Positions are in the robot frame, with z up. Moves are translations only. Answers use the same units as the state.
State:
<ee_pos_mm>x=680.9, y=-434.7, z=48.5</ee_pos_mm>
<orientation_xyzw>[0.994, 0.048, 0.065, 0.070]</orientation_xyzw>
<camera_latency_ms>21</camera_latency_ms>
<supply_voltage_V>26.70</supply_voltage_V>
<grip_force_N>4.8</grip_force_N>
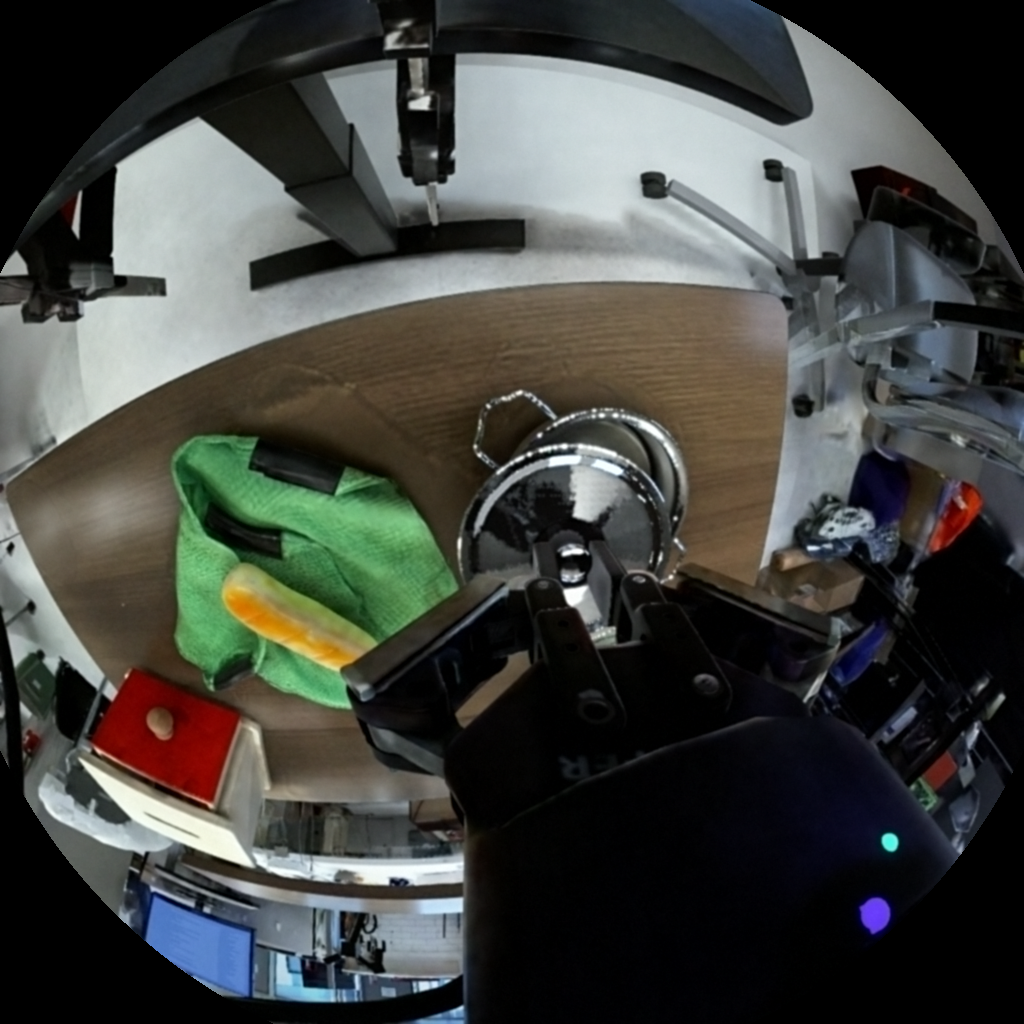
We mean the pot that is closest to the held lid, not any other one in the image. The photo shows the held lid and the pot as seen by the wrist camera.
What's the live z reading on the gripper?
48.5 mm
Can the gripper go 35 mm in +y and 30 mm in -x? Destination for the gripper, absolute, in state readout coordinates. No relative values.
x=650.9, y=-399.7, z=48.5
